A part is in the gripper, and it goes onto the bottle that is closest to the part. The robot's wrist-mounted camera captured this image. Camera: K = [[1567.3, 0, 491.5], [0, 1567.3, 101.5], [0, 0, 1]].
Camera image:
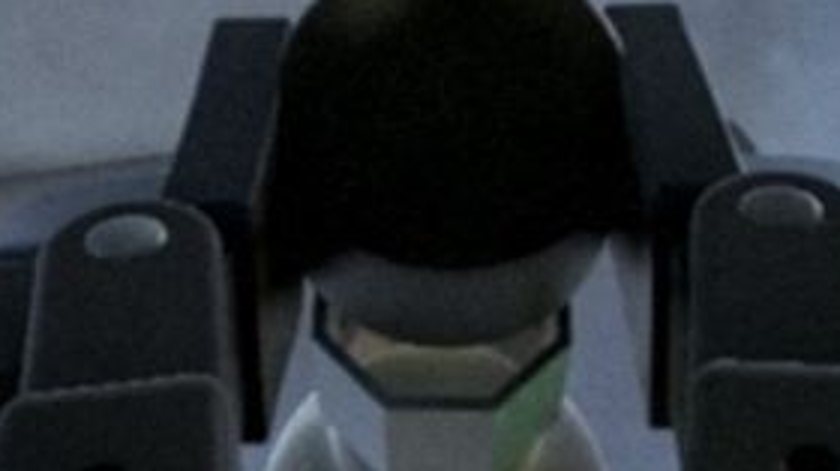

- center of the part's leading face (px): [448, 194]
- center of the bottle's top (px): [443, 292]
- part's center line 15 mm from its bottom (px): [450, 117]
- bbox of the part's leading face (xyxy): [284, 52, 612, 351]
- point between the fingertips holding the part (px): [453, 103]
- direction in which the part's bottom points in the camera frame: [-0.03, 0.49, 0.87]
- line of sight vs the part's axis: 26.1°
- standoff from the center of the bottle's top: 4.7 mm
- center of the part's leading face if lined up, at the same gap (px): [443, 266]
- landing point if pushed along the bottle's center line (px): [448, 221]
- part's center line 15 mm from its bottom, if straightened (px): [450, 98]
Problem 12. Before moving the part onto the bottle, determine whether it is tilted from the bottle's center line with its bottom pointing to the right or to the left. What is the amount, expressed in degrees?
0.1° left
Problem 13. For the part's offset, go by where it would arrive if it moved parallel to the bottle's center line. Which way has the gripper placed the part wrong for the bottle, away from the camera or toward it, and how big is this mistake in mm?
Away from the camera, 7.8 mm.
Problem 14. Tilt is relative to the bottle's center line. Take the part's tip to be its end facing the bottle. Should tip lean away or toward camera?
toward
